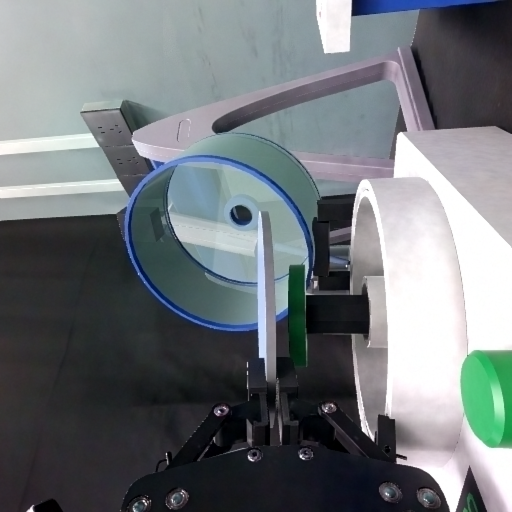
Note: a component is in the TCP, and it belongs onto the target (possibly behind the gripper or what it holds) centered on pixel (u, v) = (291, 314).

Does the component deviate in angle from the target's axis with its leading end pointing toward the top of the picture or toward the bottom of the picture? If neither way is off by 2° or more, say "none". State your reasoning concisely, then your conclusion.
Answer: Leading end at (268,314)
10 mm back along its center line: (249,315)
If it were straight, that would be at (249,314)
The difference has a component of 0.3 px toward the bottom of the picture
At about 1.9 px/mm, that's 0.3 / 1.9 = 0.2 mm
Its tail end leans asin(0.2 / 10) = 1° that way, so its leading end points toward the top of the picture
=> none
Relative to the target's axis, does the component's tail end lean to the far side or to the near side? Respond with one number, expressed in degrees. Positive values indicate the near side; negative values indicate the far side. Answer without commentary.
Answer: 9
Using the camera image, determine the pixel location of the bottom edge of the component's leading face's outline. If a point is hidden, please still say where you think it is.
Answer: (270,423)
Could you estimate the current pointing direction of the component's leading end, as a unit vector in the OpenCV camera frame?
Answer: [1.00, -0.01, 0.02]
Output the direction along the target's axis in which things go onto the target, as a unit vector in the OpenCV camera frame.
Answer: [0.99, -0.02, -0.14]
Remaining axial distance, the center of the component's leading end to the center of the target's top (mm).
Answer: 11.8 mm
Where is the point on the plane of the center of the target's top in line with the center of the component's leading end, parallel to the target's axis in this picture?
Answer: (290,314)
